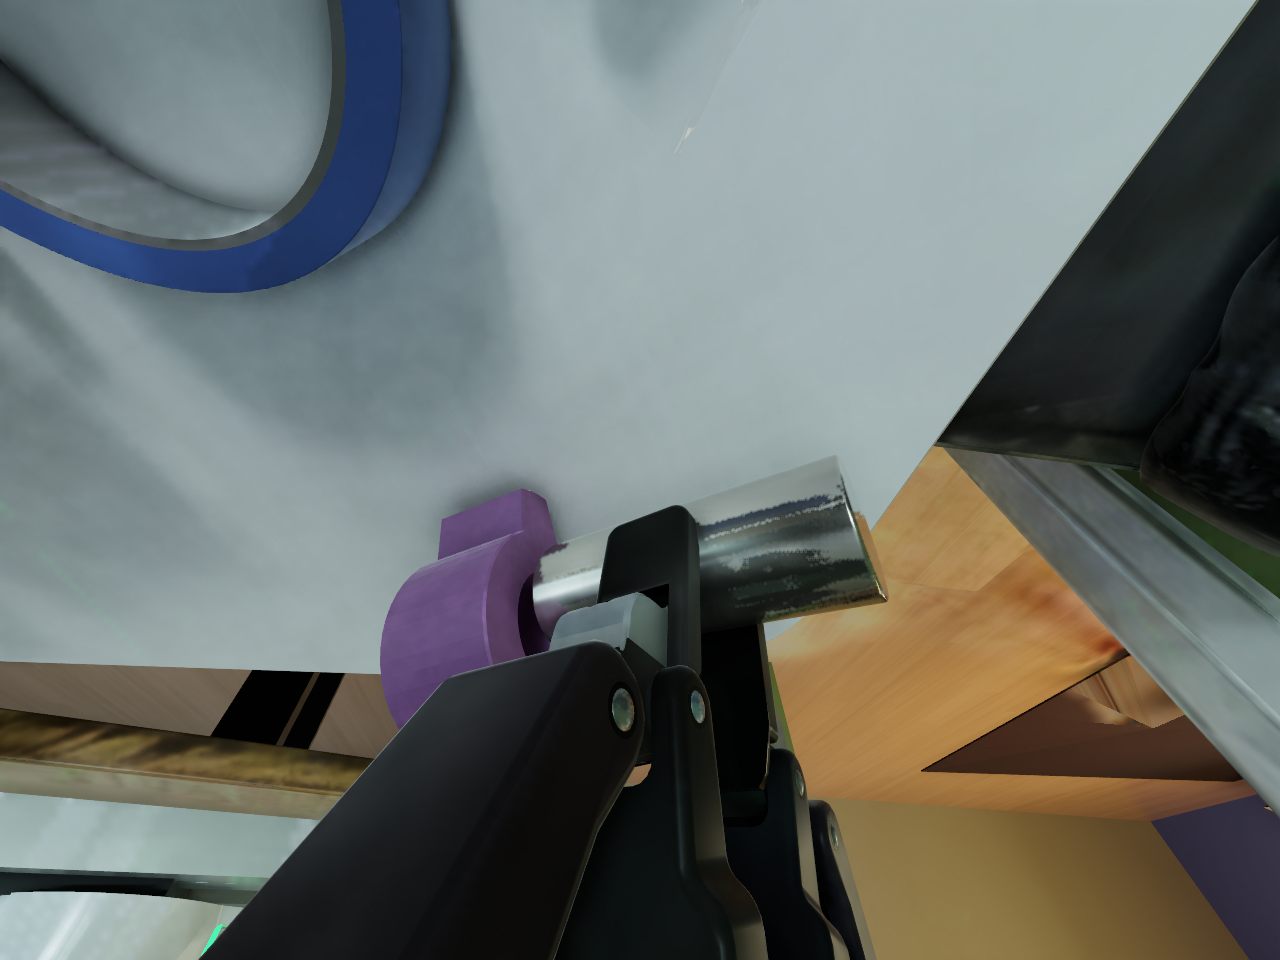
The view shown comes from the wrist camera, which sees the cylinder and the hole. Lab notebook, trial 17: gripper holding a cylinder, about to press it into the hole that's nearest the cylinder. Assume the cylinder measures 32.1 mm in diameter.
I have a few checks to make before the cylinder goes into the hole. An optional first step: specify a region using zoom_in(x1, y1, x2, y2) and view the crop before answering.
zoom_in(320, 430, 850, 960)
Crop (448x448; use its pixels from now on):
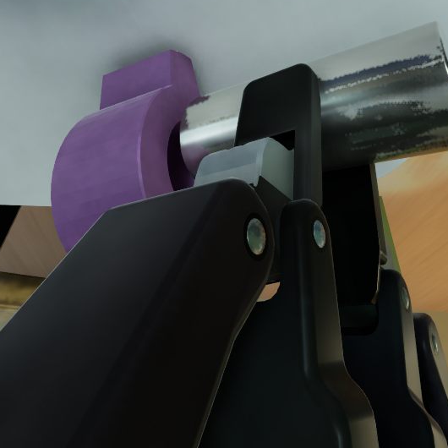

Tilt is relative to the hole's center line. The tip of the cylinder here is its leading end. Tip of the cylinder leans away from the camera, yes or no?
Yes

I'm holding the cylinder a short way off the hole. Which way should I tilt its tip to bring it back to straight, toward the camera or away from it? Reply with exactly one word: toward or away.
toward
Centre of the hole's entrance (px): (196, 165)
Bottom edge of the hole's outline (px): (208, 216)
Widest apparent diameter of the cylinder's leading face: 94 px
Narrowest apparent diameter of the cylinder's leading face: 60 px
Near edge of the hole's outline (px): (169, 175)
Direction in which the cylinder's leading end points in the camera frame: [-0.83, 0.31, 0.46]
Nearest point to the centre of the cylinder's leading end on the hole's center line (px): (217, 159)
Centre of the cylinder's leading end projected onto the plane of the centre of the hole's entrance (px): (191, 147)
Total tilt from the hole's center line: 12°
